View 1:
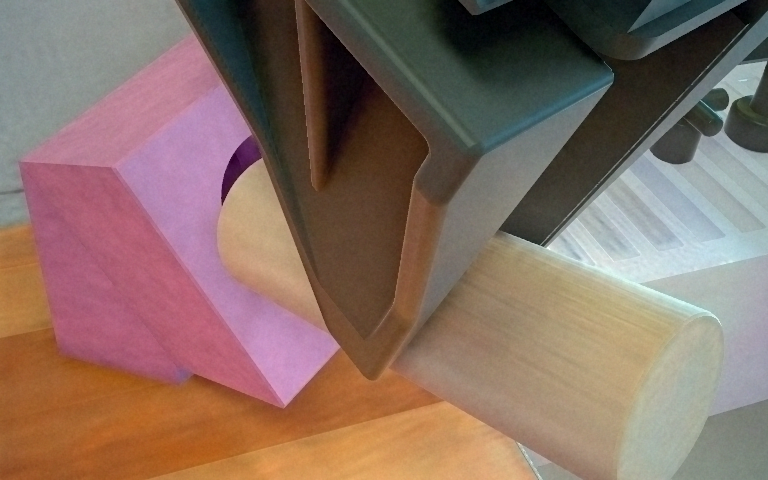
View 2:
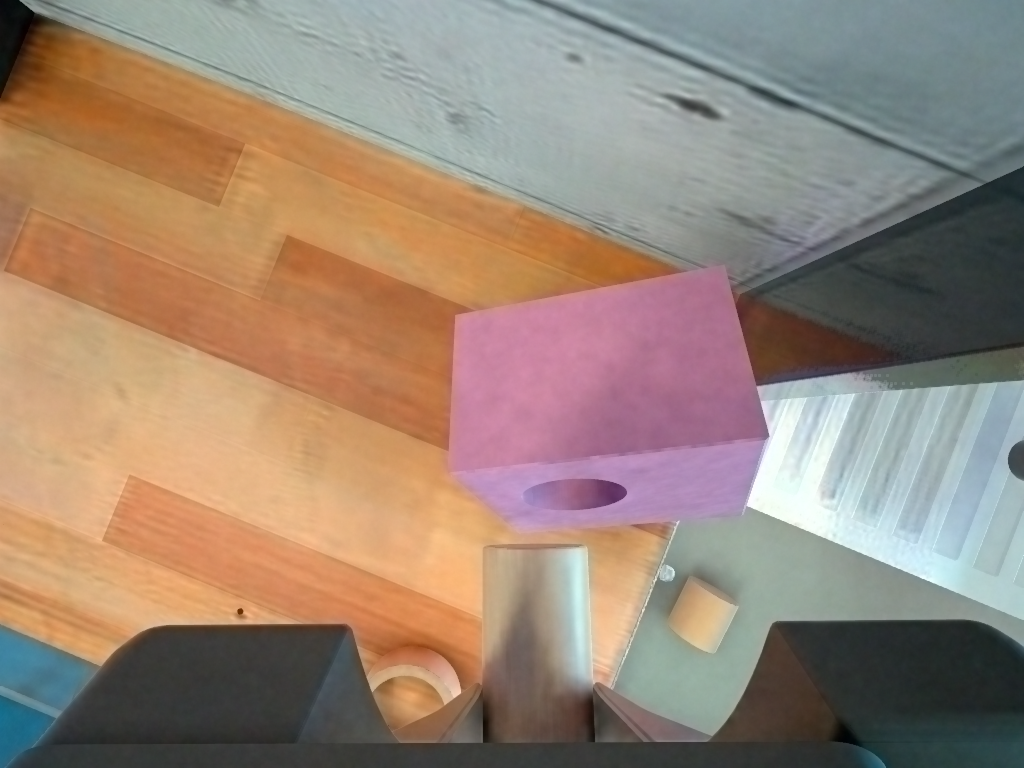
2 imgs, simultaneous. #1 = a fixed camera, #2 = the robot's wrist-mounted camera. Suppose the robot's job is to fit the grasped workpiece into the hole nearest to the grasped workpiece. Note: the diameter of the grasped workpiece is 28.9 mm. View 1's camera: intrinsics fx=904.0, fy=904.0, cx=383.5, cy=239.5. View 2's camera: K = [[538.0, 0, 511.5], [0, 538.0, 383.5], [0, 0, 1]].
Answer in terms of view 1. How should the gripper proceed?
Tilt the grasped workpiece's back end 13° toward the top of the picture and 7° to the near side, pivoting on its leading end. Move the grasped workpiece 5 mm toward the top of the picture and 11 mm to the far side. Then slide it straight in.
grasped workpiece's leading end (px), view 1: (274, 220)
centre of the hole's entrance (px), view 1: (281, 195)
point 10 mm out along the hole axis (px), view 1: (308, 197)
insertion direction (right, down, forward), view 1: [-0.66, -0.09, 0.75]
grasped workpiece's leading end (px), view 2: (534, 545)
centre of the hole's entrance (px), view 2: (573, 495)
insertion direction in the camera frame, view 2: [-0.01, -0.88, 0.48]
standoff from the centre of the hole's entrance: 14 mm
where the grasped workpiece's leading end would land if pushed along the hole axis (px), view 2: (533, 496)
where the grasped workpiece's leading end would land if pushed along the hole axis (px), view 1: (237, 215)

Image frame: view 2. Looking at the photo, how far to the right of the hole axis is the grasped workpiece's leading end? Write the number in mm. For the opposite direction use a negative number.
-12

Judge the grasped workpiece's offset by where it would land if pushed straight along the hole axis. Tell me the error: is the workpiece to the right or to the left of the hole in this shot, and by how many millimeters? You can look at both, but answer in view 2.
To the left, 12 millimeters
